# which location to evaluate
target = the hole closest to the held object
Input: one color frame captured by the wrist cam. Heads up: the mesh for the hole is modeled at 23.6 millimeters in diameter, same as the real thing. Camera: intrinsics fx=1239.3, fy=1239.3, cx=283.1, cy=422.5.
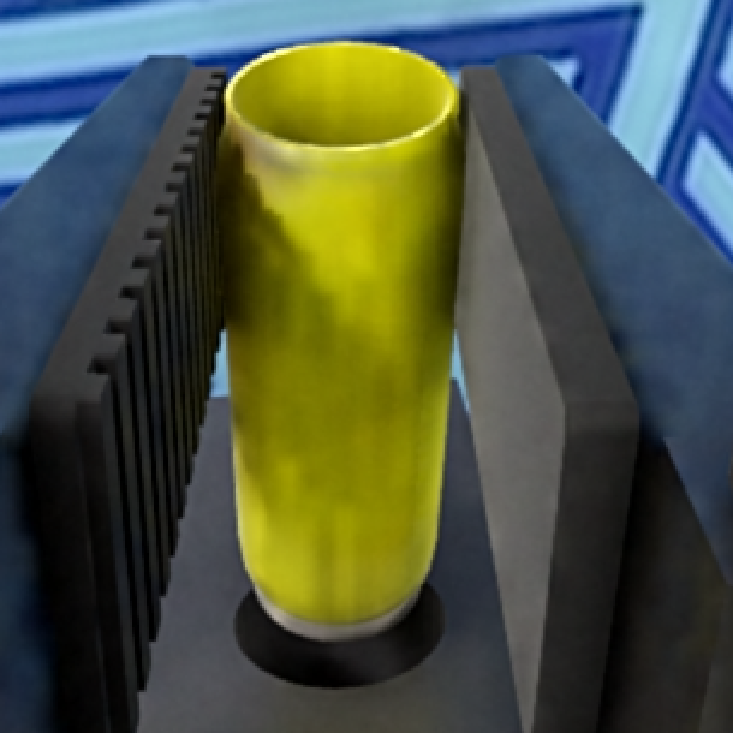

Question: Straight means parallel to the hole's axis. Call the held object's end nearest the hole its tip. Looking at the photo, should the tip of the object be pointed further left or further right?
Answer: It should be pointed further right.
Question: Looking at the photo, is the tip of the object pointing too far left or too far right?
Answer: It's pointing too far left.
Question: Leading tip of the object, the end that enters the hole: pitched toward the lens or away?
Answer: Away
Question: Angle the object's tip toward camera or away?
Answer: toward
